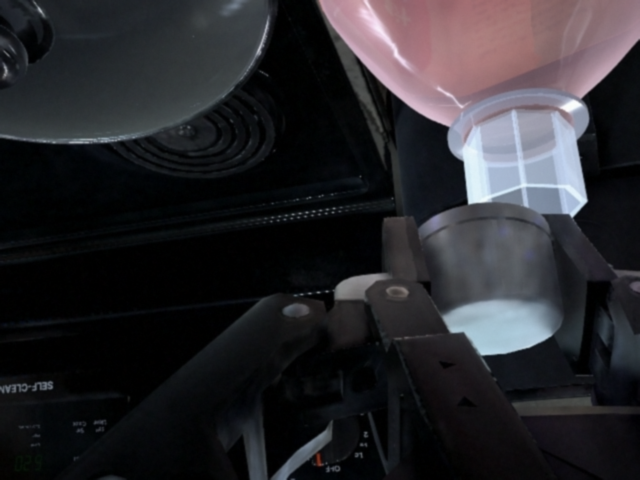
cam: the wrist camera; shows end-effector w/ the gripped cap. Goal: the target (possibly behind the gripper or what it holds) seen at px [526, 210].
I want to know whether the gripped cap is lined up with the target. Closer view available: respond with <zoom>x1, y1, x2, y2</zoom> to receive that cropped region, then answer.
<zoom>300, 30, 640, 370</zoom>
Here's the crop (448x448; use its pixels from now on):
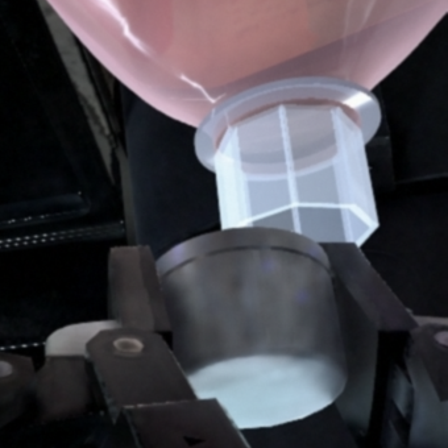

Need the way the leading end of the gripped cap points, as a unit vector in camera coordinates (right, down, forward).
[0.00, -0.84, 0.55]

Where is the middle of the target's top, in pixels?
[298, 237]

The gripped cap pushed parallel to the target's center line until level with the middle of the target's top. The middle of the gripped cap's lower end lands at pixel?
[231, 245]

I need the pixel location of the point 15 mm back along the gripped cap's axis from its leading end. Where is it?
[246, 349]

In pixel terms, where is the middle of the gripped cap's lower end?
[235, 275]

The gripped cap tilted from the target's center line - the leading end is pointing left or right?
left

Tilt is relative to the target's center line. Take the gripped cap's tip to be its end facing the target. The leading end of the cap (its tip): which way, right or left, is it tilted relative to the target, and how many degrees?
Left, 2°

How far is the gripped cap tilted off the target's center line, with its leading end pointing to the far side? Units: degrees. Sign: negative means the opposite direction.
8

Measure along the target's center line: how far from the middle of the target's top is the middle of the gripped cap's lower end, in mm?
6.0 mm
